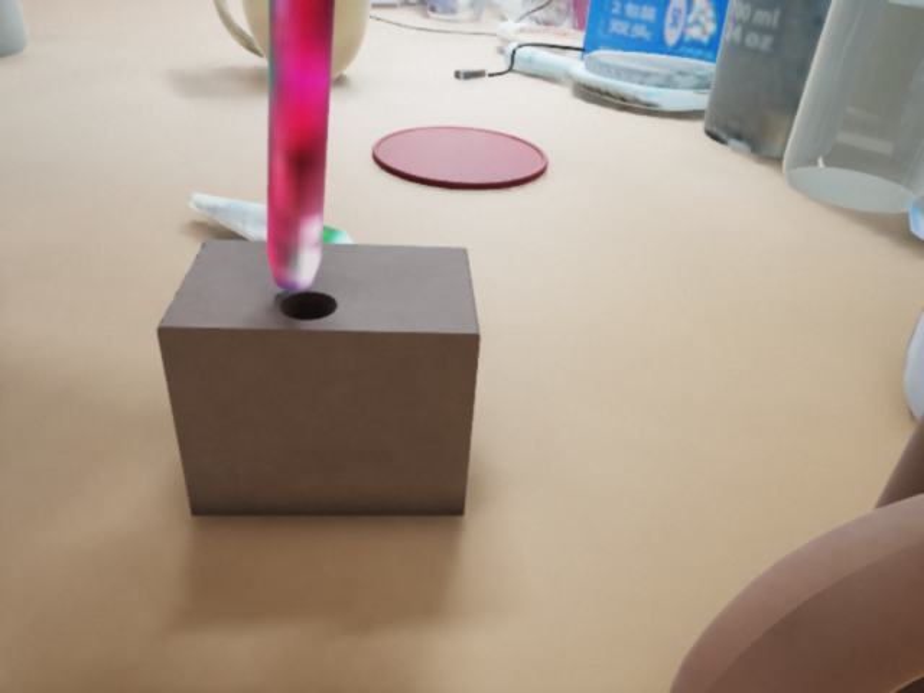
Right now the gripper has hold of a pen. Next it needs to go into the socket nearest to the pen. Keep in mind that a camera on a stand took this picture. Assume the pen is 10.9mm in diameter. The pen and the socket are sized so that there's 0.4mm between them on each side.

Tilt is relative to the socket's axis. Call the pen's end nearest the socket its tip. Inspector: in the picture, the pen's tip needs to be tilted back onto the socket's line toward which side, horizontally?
Right
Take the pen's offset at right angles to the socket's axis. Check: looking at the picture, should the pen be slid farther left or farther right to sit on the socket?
Farther right
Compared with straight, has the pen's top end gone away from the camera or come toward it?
Toward
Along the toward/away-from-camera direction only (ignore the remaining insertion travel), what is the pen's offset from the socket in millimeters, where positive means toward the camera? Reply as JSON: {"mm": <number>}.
{"mm": -5.9}
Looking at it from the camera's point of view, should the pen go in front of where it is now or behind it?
front
